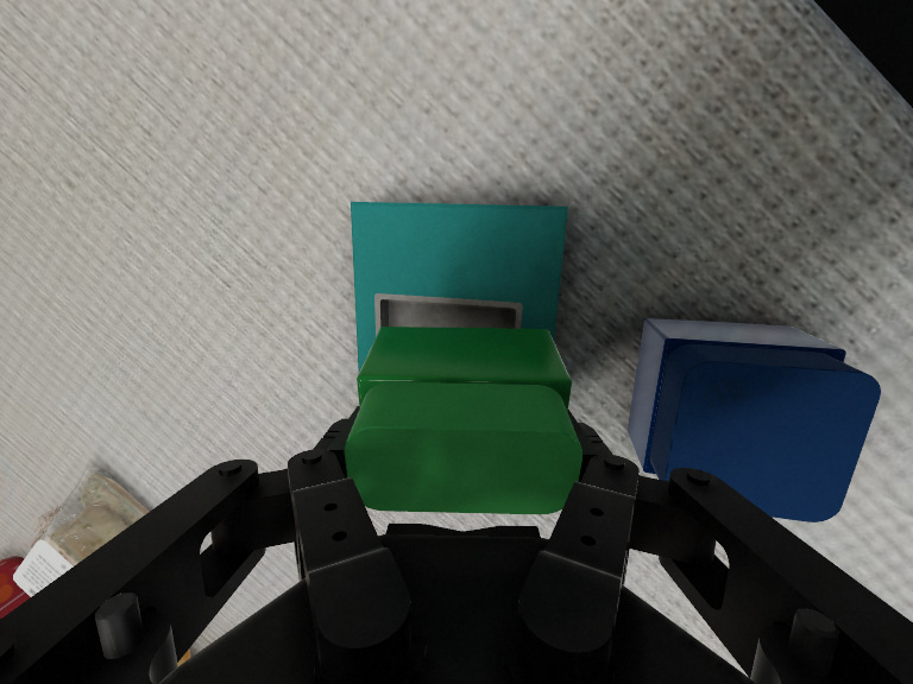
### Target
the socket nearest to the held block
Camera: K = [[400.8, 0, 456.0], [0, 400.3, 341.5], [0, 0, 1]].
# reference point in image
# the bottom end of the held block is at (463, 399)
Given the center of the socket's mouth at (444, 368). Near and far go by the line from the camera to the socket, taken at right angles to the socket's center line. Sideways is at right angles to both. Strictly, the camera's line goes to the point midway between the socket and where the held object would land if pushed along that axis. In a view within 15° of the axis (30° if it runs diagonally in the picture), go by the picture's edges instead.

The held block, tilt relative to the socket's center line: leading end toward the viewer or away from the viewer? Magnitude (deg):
toward, 3°

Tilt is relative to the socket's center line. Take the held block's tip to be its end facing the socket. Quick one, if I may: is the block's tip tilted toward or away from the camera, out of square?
Toward

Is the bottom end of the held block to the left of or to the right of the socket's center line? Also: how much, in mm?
right, 13.8 mm

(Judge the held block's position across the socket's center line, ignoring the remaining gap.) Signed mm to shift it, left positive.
13.8 mm

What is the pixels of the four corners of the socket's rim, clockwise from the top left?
(379, 298), (516, 308), (506, 436), (383, 420)

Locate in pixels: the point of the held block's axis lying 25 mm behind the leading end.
(462, 439)

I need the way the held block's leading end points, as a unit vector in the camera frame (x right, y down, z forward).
[0.02, -0.42, 0.91]

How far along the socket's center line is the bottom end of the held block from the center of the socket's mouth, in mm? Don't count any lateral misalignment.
31.5 mm

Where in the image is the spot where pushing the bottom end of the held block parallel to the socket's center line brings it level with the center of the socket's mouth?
(475, 372)

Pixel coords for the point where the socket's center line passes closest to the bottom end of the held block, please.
(427, 395)
